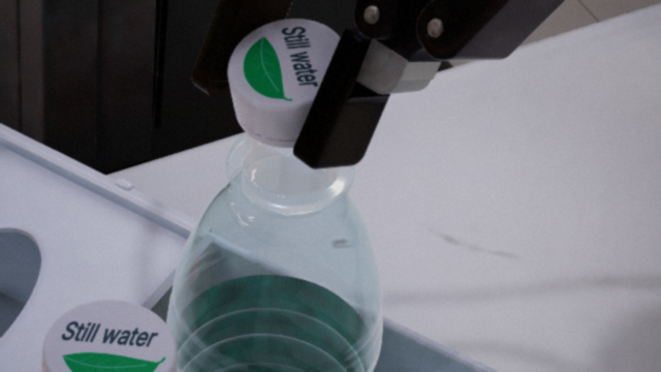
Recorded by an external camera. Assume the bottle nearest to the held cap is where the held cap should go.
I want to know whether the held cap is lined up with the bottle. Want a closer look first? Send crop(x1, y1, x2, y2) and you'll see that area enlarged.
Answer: crop(180, 0, 370, 190)
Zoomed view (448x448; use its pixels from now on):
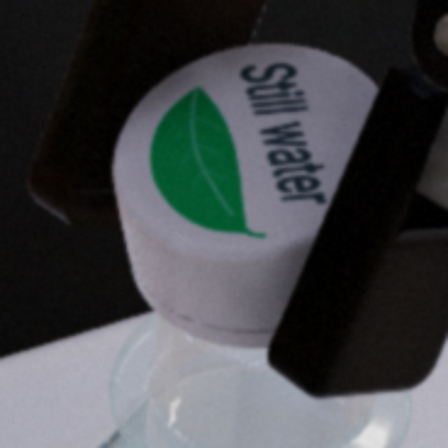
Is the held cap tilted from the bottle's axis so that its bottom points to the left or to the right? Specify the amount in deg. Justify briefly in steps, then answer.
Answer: Bottom at (274, 236)
10 mm back along its center line: (260, 178)
If it were straight, that would be at (281, 169)
The difference has a component of 19.7 px to the left
At about 9.05 px/mm, that's 19.7 / 9.05 = 2.2 mm
Its top leans asin(2.2 / 10) = 13° that way, so its bottom points to the right
Answer: right, 13°
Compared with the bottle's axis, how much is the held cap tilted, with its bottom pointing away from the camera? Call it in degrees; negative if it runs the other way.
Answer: 9
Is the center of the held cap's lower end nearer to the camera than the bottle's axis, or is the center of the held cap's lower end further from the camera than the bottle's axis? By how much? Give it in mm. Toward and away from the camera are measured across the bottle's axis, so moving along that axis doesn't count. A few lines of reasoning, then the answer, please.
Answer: Bottom at (274, 236), bottle at (271, 291)
Gap along the axis ≈ 6.8 mm
Pushed straight on, it lands at (270, 280)
Its miss has a component of 10.7 px further from the camera
Scale that way ≈ 5.97 px/mm
Offset = 10.7 / 5.97 = 1.8 mm
Answer: further, 1.8 mm
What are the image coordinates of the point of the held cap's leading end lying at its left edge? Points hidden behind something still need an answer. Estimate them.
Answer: (131, 242)
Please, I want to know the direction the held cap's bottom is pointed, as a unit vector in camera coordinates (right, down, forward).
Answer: [0.14, 0.61, 0.78]
